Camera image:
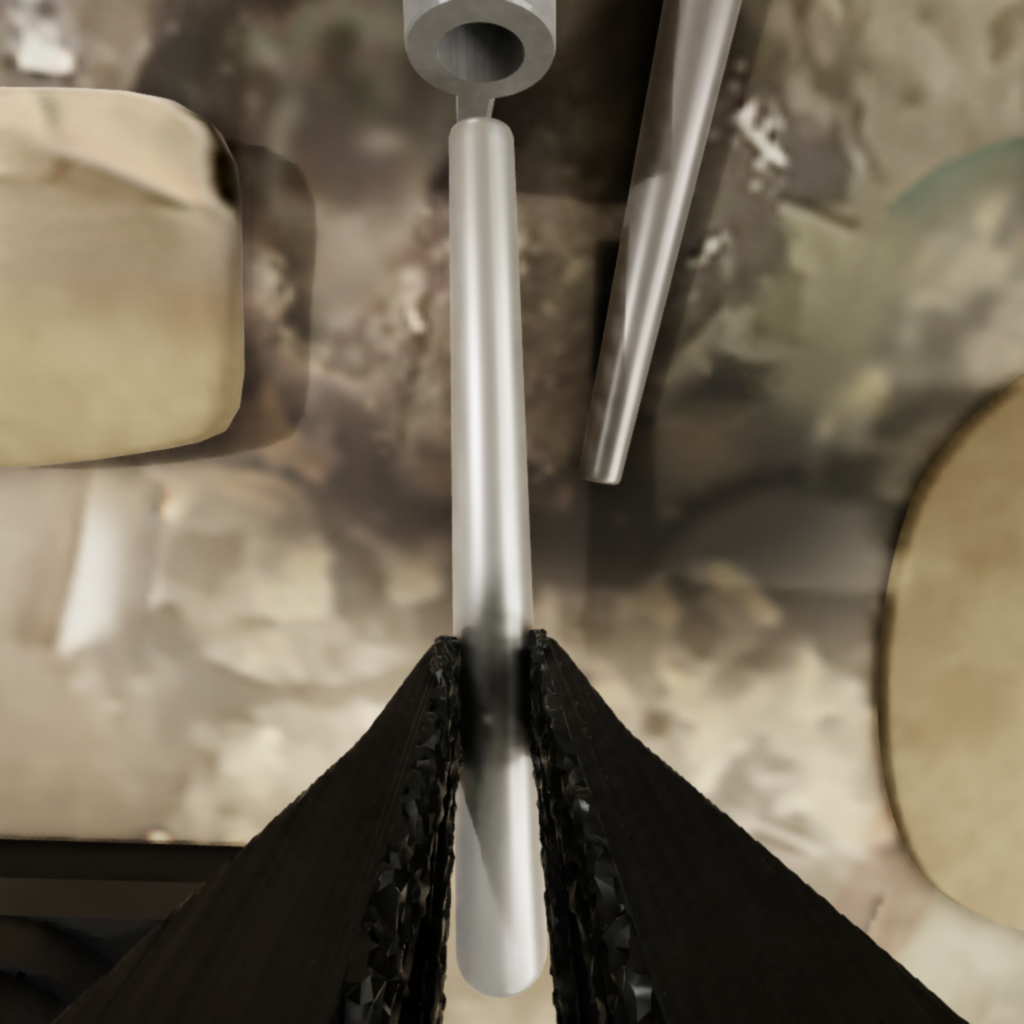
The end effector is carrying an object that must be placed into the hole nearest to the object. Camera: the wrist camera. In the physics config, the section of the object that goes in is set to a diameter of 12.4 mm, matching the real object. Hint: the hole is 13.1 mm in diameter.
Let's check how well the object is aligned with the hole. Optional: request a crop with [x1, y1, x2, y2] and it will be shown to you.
[200, 0, 770, 570]
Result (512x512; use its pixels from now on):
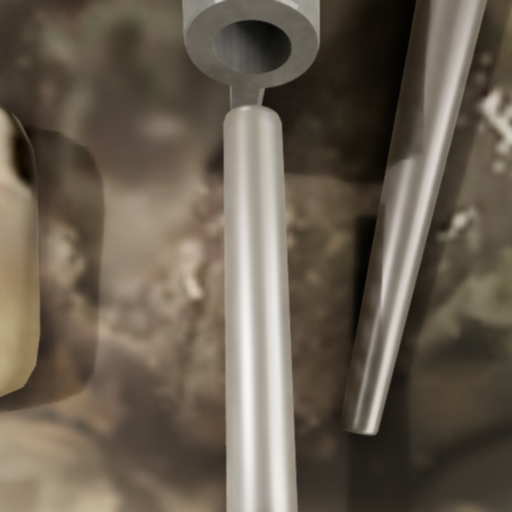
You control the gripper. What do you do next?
Move the object 4 mm nearer to the camera. Then guide it straight in.
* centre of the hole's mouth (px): (252, 49)
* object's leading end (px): (252, 118)
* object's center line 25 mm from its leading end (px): (256, 265)
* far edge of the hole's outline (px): (252, 74)
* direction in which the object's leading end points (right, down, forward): [-0.02, -0.99, -0.15]
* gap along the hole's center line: 9 mm
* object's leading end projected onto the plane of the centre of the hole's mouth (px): (251, 64)
